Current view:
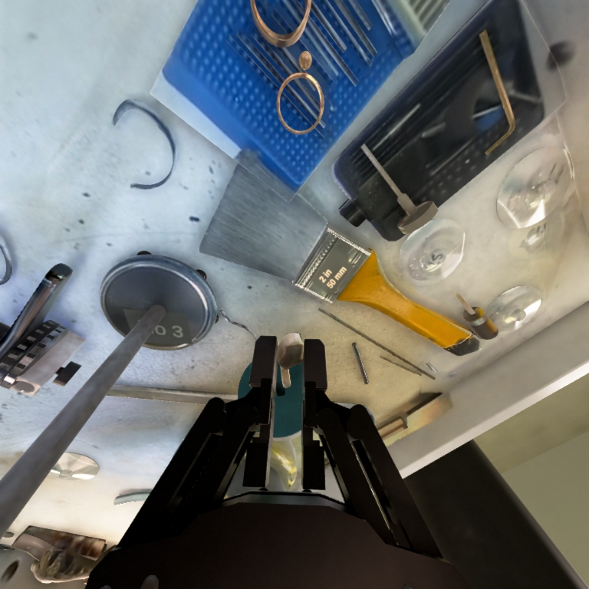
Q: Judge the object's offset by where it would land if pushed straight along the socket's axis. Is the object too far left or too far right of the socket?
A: right
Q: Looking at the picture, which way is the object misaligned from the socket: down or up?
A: Up
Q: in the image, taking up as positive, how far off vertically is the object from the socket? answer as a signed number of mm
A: +2.6 mm
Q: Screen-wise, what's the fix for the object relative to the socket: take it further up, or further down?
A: Take it further down on the screen.
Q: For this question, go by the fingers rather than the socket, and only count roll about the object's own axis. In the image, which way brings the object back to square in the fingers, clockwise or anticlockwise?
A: clockwise
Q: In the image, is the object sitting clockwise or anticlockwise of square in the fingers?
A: anticlockwise
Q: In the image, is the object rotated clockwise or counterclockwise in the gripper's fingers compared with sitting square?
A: counterclockwise
